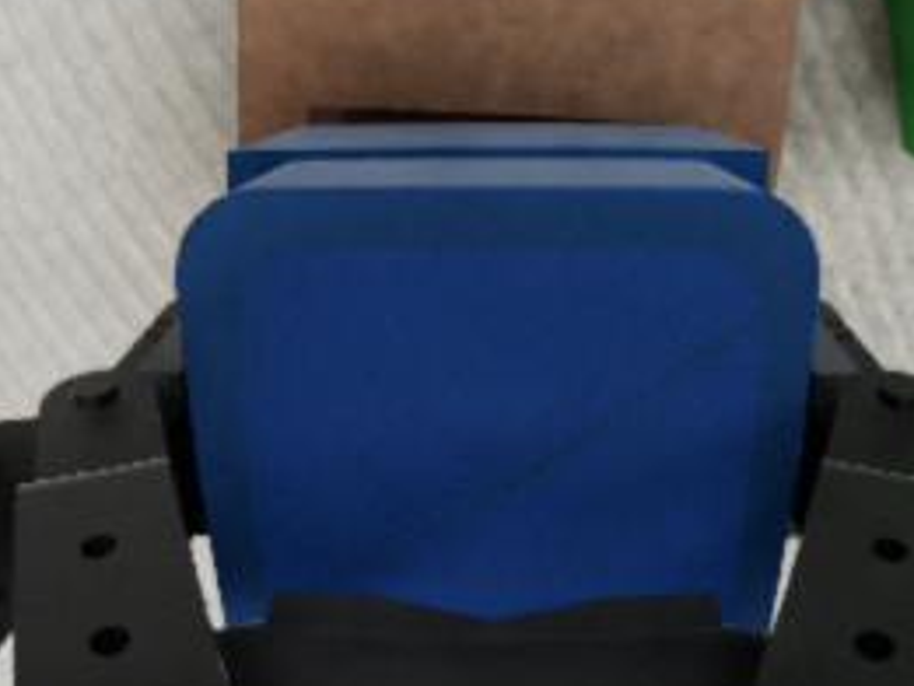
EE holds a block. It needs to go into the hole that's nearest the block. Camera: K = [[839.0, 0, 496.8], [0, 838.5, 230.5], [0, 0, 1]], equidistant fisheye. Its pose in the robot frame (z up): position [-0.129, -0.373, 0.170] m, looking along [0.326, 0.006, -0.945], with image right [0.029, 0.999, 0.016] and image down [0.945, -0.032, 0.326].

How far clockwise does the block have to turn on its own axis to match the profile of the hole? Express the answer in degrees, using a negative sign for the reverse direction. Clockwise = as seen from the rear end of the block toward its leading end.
3

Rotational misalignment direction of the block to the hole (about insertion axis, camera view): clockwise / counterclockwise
counterclockwise

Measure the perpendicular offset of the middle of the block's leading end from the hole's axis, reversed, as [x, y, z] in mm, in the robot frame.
[0.3, 0.0, 0.0]

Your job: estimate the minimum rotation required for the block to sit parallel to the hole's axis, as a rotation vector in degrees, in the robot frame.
[-1, 7, 0]

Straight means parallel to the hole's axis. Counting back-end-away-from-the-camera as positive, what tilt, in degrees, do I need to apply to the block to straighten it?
7 degrees

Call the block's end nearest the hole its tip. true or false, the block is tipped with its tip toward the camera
false

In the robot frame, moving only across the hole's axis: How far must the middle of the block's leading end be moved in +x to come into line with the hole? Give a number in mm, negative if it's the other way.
0.3

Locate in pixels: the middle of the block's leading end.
[498, 317]

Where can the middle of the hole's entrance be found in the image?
[497, 301]

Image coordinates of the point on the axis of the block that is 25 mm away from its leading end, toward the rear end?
[498, 374]

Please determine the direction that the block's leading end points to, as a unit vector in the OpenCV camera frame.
[0.00, -0.20, 0.98]

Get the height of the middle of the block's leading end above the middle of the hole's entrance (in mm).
7.3 mm

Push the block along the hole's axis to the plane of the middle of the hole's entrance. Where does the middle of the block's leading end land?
[497, 299]
